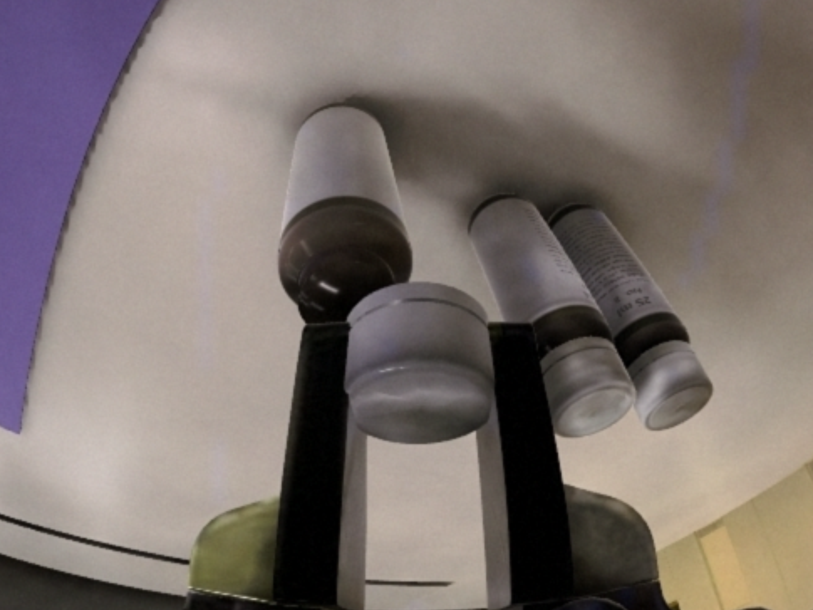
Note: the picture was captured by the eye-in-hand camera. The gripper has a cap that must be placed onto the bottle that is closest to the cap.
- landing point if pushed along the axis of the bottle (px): [409, 294]
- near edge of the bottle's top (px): [340, 265]
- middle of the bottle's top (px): [347, 304]
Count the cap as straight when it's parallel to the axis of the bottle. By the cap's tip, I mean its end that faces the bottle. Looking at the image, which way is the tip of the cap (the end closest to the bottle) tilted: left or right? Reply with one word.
right
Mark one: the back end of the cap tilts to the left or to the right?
left
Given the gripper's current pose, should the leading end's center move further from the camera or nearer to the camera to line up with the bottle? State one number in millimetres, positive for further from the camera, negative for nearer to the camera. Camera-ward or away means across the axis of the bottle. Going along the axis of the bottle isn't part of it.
0
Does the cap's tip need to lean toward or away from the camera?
It needs to lean away from the camera.
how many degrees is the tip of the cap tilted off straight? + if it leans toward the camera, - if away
+3°
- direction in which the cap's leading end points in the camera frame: [-0.01, -0.80, 0.60]
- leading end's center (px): [417, 332]
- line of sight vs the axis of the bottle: 42°
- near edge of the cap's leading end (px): [414, 279]
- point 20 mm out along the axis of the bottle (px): [354, 406]
